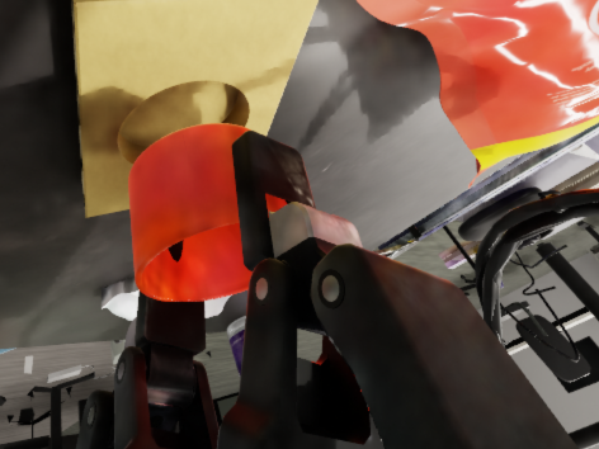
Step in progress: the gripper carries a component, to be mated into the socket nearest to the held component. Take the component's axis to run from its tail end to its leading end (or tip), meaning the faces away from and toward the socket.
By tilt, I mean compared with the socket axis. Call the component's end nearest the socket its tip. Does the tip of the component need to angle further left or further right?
Further left
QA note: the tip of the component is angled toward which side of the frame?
Right
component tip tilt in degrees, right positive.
4.2
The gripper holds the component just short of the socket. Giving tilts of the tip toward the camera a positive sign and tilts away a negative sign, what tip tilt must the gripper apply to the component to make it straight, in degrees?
+1.9°
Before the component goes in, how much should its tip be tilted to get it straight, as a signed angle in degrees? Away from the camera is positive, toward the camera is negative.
-1.9°
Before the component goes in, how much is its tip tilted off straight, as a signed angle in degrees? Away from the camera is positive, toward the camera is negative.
+1.9°
